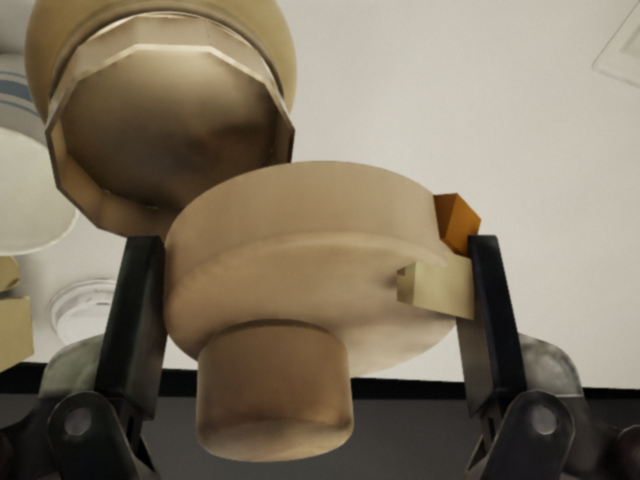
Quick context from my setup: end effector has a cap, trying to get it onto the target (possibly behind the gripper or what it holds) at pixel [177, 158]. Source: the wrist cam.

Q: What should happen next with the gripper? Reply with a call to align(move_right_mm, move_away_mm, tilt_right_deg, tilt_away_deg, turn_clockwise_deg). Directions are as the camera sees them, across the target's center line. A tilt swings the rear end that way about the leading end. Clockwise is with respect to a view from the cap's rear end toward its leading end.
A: align(-29.4, -18.1, 10, -10, 0)
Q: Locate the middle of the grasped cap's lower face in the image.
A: [311, 255]
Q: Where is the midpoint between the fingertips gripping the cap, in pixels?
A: [313, 226]
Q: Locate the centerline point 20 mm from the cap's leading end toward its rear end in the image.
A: [316, 322]
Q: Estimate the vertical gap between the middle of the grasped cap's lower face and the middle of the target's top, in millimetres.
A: 31
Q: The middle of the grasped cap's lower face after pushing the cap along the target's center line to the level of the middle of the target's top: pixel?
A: [288, 187]
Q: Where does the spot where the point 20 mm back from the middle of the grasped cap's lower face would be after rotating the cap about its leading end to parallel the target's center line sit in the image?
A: [330, 312]
